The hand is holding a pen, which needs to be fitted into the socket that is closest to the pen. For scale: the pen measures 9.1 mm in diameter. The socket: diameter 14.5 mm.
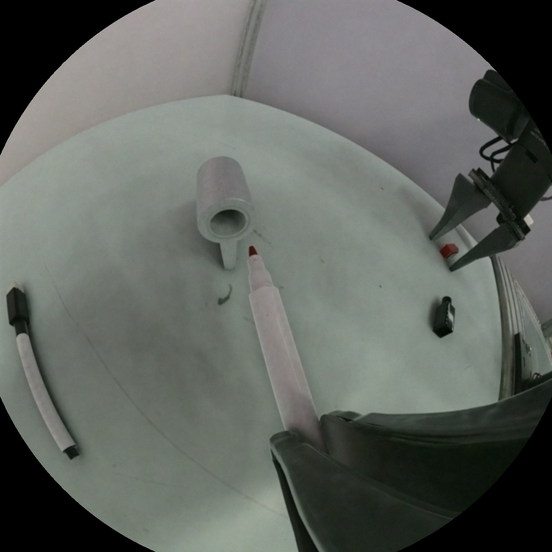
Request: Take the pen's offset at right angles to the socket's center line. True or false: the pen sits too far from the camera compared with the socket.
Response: False
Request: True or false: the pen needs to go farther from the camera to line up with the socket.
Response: True
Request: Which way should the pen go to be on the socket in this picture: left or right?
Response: left
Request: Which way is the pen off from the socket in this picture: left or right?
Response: right
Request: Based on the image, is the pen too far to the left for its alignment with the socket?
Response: No
